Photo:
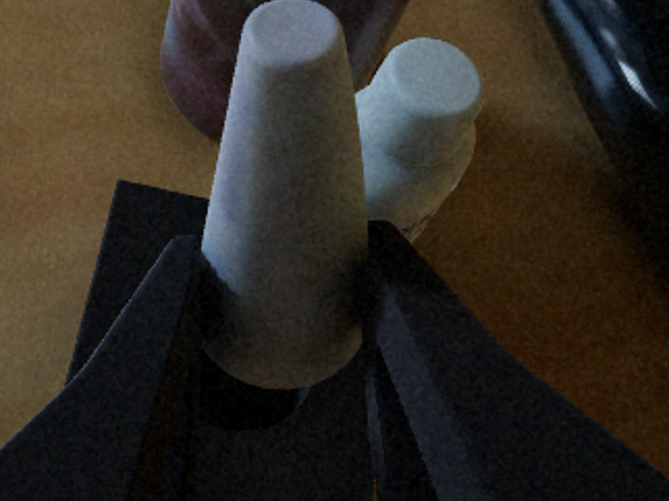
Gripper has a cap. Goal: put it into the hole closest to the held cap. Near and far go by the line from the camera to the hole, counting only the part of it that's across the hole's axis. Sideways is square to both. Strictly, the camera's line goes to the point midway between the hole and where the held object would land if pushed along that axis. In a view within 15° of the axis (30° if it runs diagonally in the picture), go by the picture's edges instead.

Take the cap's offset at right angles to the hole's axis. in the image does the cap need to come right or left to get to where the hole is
left

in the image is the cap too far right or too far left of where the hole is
too far right

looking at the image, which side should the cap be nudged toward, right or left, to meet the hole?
left

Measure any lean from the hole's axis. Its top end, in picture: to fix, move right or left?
right

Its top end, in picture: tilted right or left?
left

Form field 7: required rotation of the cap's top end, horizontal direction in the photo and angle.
Right, 11°

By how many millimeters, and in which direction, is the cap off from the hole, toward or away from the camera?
0.9 mm toward the camera

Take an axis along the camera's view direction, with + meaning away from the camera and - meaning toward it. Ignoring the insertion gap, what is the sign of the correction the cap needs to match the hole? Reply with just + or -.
+
